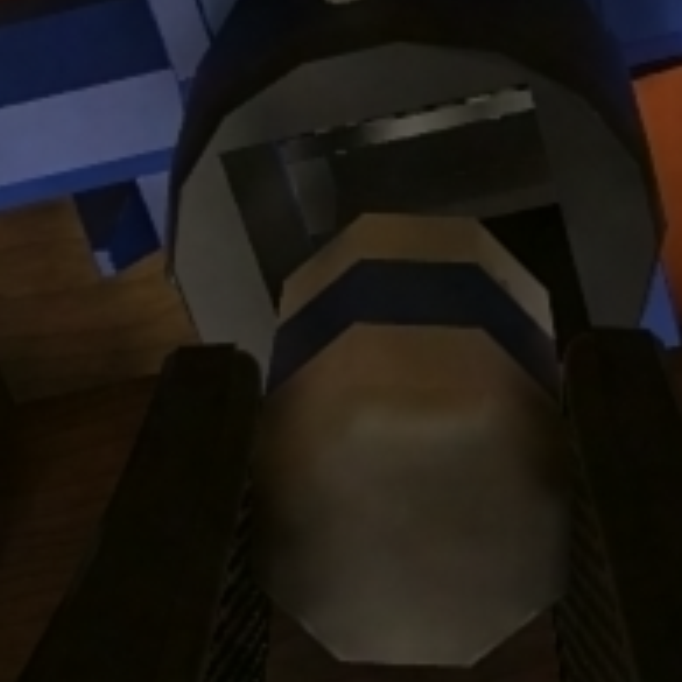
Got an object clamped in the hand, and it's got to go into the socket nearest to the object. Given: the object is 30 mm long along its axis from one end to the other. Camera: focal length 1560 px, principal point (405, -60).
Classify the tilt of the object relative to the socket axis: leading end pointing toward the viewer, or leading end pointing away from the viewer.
Away
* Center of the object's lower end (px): (413, 322)
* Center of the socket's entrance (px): (414, 256)
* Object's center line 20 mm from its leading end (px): (412, 460)
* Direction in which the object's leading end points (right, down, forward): [0.01, -0.27, 0.96]
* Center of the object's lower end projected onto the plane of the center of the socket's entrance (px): (413, 260)
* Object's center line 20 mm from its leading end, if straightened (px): (414, 491)
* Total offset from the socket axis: 0.4 mm
